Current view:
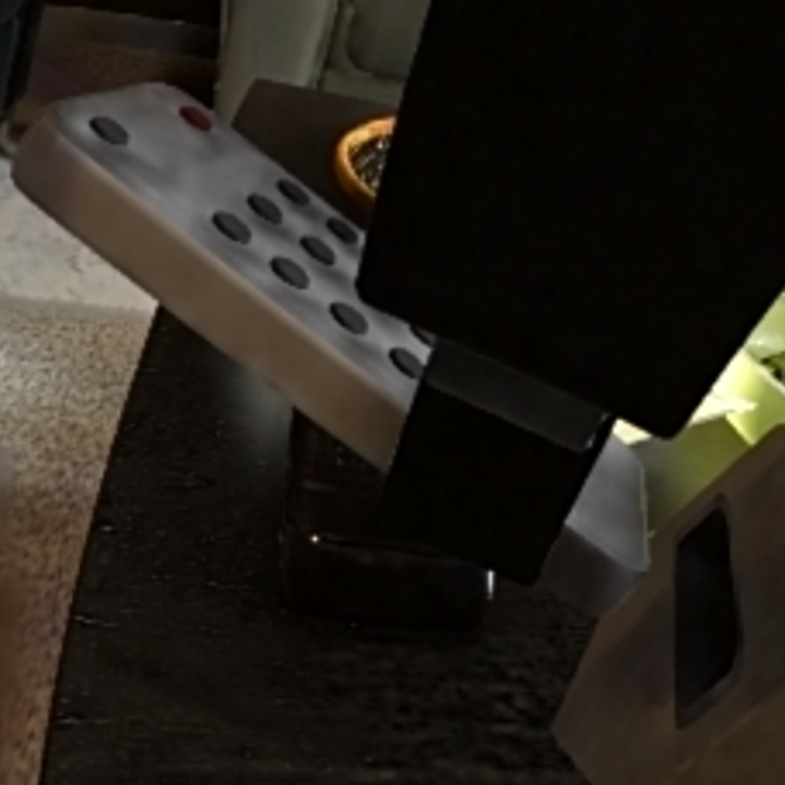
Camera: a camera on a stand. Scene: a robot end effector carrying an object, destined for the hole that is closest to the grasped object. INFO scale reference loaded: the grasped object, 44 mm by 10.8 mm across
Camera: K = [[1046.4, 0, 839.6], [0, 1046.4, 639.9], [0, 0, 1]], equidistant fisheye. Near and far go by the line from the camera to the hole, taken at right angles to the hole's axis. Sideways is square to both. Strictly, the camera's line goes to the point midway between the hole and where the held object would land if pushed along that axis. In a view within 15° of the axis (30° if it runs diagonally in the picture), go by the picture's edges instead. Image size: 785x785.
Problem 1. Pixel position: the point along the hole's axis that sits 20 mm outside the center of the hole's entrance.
(606, 516)
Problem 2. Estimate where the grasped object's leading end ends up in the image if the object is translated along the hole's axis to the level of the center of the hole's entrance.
(702, 595)
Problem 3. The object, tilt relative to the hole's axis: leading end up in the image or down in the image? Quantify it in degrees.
1° up
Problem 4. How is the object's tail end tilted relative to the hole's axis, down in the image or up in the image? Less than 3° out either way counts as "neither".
neither
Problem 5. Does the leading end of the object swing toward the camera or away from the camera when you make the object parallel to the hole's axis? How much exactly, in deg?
1° away
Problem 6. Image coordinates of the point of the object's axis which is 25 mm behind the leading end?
(495, 434)
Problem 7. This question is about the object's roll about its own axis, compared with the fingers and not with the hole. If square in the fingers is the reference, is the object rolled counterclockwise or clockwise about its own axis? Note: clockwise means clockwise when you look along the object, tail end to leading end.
Counterclockwise
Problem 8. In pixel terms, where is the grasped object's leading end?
(629, 537)
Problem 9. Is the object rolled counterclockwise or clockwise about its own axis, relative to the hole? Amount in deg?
5° counterclockwise
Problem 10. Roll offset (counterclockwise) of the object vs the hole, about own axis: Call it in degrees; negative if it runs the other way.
5
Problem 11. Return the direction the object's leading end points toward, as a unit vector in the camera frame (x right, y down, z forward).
[0.68, 0.53, 0.51]
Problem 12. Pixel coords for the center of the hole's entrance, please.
(704, 595)
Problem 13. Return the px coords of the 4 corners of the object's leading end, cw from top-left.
(647, 462), (656, 579), (608, 627), (609, 504)
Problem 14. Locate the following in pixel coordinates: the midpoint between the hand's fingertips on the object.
(494, 453)
